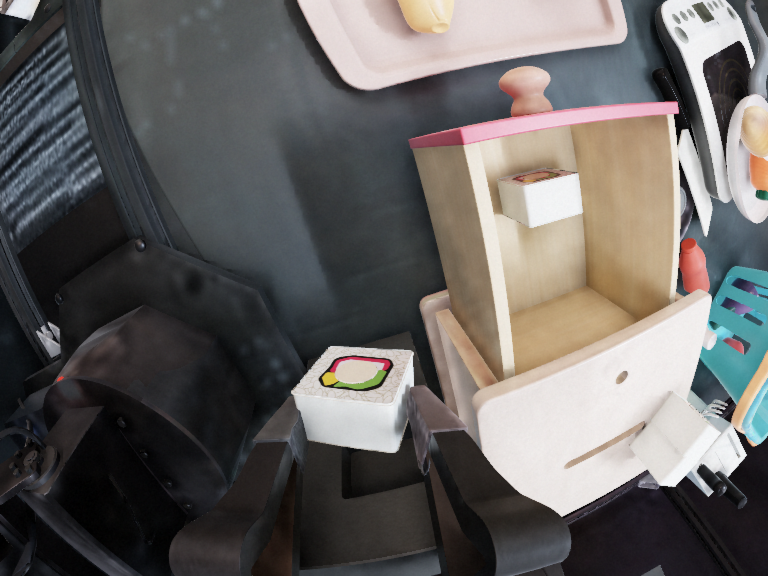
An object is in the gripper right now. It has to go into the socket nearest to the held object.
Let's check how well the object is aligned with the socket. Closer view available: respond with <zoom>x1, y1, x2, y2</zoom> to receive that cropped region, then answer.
<zoom>210, 330, 440, 560</zoom>
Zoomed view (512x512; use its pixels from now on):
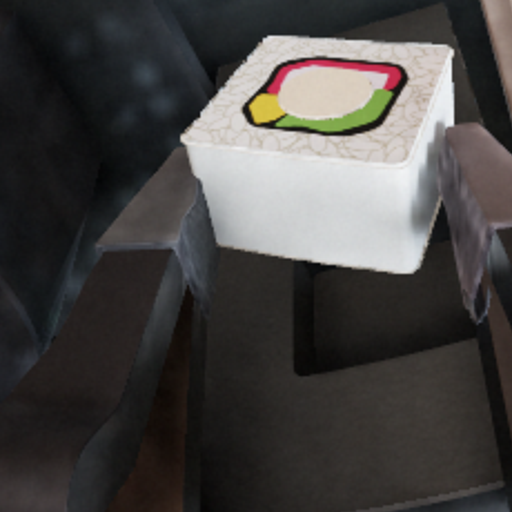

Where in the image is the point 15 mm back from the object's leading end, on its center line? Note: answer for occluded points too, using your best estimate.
(329, 125)

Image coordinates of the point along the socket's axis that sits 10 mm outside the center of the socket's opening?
(367, 253)

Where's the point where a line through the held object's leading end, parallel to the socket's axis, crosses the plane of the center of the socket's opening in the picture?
(382, 283)

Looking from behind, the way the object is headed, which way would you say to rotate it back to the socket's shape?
Counterclockwise.

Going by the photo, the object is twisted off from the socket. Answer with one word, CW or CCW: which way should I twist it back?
CCW

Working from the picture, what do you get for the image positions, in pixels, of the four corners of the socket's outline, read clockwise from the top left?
(292, 238), (458, 195), (491, 333), (293, 378)

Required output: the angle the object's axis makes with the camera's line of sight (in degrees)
51

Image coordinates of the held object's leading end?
(339, 193)

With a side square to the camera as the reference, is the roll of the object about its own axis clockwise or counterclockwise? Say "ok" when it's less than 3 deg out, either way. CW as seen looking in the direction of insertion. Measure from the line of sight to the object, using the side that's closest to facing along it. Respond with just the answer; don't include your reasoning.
Clockwise

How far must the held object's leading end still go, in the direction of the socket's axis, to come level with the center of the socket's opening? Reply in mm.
27.4 mm

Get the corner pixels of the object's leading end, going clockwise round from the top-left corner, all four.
(280, 127), (460, 143), (418, 278), (202, 244)

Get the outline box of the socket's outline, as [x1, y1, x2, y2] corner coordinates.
[292, 195, 491, 378]

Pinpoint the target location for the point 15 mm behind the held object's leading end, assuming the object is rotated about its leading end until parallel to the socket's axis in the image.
(311, 133)

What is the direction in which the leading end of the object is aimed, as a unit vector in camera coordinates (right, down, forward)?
[0.08, 0.95, 0.30]

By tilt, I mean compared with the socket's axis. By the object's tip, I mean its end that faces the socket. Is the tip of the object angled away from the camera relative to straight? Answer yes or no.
no

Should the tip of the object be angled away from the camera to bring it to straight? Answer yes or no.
yes

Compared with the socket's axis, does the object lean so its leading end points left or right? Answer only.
Left

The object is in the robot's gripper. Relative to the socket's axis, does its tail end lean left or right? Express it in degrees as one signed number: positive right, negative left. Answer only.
13

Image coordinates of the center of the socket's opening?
(381, 283)

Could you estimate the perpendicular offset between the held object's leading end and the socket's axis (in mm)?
0.1

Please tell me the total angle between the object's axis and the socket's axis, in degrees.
13
